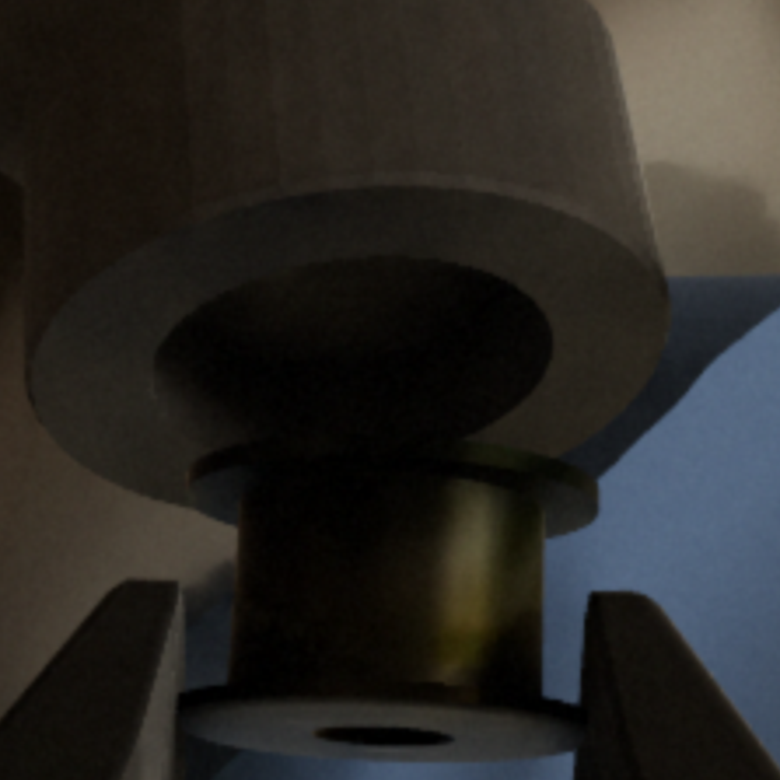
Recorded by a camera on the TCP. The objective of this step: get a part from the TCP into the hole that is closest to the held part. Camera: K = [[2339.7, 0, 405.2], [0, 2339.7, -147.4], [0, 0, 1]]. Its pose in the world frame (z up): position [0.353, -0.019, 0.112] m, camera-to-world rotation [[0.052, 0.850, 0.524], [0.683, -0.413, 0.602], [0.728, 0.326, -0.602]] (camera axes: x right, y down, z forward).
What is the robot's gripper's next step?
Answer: Swing the part's tail end 9° right and 14° closer to the camera, pivoting on its leading end. Move the part 1 mm left and 8 mm farther from the camera. Then guide it straight in.
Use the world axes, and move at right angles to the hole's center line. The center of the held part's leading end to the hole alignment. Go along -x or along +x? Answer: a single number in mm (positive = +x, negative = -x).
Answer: 7
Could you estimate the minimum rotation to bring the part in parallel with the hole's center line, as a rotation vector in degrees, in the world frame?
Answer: [-8, -12, -7]
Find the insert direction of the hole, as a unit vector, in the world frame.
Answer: [-0.28, 0.63, -0.72]
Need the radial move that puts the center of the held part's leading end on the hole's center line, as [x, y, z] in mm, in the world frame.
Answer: [7.3, 0.5, -2.4]
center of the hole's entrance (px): (352, 368)
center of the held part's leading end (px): (392, 485)
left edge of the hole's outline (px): (150, 393)
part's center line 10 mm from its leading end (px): (384, 698)
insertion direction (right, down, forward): [-0.11, -0.74, 0.67]
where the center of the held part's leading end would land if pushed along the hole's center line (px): (370, 292)
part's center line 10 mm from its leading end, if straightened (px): (416, 682)
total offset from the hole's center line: 8 mm
